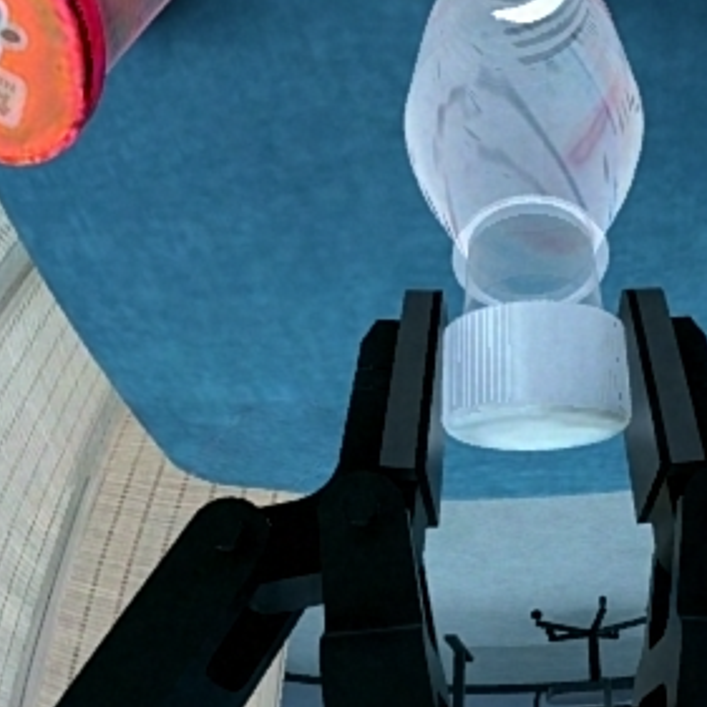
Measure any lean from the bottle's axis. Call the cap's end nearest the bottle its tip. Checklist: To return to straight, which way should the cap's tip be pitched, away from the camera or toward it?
The tip should be pitched 19° away from the camera.
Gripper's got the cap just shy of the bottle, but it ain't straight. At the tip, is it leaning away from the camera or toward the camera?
Toward
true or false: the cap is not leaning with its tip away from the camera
true
